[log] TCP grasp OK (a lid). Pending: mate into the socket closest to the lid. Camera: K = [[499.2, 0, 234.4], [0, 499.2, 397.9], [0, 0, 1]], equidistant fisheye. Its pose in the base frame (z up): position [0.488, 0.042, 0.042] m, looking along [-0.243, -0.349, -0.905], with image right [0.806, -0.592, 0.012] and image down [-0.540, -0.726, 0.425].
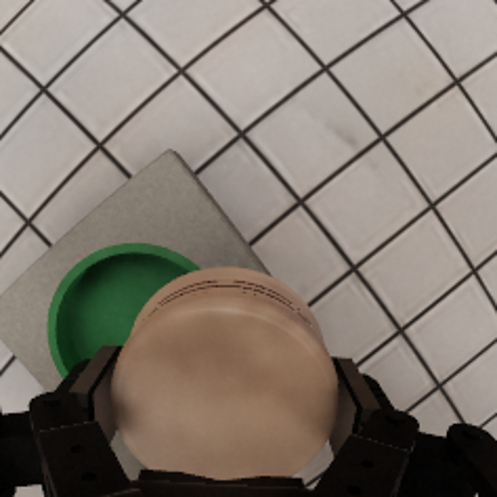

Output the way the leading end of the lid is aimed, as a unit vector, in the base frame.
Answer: [0.08, 0.08, -0.99]

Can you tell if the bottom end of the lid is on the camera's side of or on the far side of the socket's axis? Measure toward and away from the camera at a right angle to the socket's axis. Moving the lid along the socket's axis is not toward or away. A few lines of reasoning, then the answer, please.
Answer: Leading end at [226, 361], socket at [136, 337]
Gap along the axis ≈ 30.2 mm
Pushed straight in, it lands at [226, 333]
Its miss has a component of 28.4 px towards the camera
Scale that way ≈ 2.46 px/mm
Offset = 28.4 / 2.46 = 11.5 mm
Answer: Camera's side

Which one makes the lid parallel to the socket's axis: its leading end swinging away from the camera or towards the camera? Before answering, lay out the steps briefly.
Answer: Leading end at [226, 361]
30 mm back along its center line: [224, 411]
If it were straight, that would be at [226, 400]
The difference has a component of 10.8 px away from the camera
At about 3.31 px/mm, that's 10.8 / 3.31 = 3.3 mm
Its tail end leans asin(3.3 / 30) = 6° that way, so its leading end points towards the camera
Answer: Away

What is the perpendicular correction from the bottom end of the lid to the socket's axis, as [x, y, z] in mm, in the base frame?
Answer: [-28.9, 19.9, 0.0]

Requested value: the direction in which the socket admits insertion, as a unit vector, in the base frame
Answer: [0.00, 0.00, -1.00]

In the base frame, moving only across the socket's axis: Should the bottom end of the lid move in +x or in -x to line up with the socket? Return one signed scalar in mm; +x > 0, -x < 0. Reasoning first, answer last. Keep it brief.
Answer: Move right ≈ -33.1 mm, along [0.59, -0.81, 0.00]
Move away from the camera ≈ 11.6 mm, along [-0.81, -0.59, 0.00]
x: -33.1 × 0.59 + 11.6 × -0.81 = -28.9 mm
Answer: -28.9

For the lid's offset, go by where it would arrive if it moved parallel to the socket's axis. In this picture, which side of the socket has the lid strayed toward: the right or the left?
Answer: It has strayed toward the right.

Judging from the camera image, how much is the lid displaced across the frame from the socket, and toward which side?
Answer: 33.1 mm toward the right
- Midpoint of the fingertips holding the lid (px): [225, 380]
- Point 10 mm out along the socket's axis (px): [131, 345]
